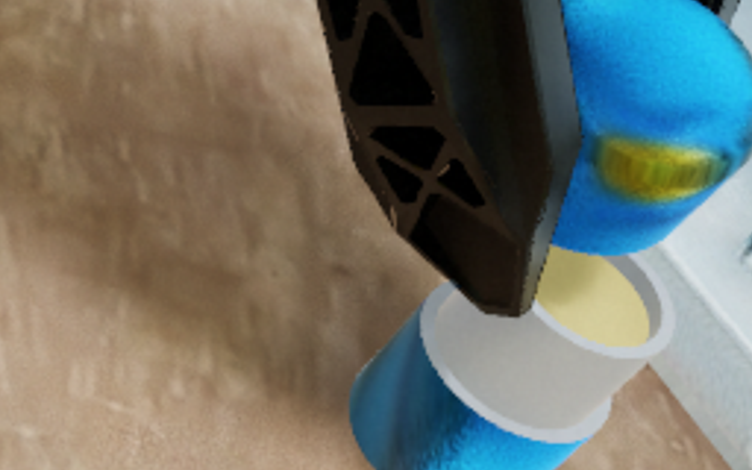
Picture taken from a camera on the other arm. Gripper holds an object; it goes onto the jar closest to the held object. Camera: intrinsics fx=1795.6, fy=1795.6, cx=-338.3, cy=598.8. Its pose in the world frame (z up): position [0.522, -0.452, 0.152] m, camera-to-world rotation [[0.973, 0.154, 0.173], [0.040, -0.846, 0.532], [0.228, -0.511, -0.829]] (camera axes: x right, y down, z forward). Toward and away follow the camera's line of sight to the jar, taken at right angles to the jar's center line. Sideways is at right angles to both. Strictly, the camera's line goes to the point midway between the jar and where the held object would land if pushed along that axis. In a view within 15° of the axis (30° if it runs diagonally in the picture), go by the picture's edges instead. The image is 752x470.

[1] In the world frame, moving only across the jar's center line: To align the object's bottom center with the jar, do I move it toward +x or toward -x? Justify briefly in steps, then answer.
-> Move to the right ≈ 13.7 mm, along [0.75, -0.66, 0.00]
Move further from the camera ≈ -2.0 mm, along [0.66, 0.75, 0.00]
x: 13.7 × 0.75 + -2.0 × 0.66 = 9.0 mm
Answer: +x
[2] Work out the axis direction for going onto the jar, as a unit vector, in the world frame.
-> [0.00, 0.00, -1.00]
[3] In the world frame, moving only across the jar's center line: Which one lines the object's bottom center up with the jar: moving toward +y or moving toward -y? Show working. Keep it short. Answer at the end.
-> Move to the right ≈ 13.7 mm, along [0.75, -0.66, 0.00]
Move further from the camera ≈ -2.0 mm, along [0.66, 0.75, 0.00]
y: 13.7 × -0.66 + -2.0 × 0.75 = -10.5 mm
Answer: -y
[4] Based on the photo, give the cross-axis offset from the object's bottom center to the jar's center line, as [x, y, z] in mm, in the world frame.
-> [9.0, -10.5, 0.0]
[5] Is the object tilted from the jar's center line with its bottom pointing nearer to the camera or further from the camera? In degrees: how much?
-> 11° further
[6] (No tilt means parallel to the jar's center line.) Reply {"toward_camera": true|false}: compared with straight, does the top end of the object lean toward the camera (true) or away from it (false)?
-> {"toward_camera": true}
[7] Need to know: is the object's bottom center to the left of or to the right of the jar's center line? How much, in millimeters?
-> 13.7 mm left
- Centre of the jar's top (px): [589, 284]
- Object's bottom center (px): [572, 159]
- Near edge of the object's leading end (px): [508, 224]
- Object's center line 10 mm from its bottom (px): [614, 114]
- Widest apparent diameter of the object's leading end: 243 px
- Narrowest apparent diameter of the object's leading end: 175 px
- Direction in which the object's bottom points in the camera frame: [-0.11, 0.39, 0.92]
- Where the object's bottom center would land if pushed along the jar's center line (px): [518, 218]
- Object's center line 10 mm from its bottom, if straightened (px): [619, 106]
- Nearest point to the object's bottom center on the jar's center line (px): [647, 226]
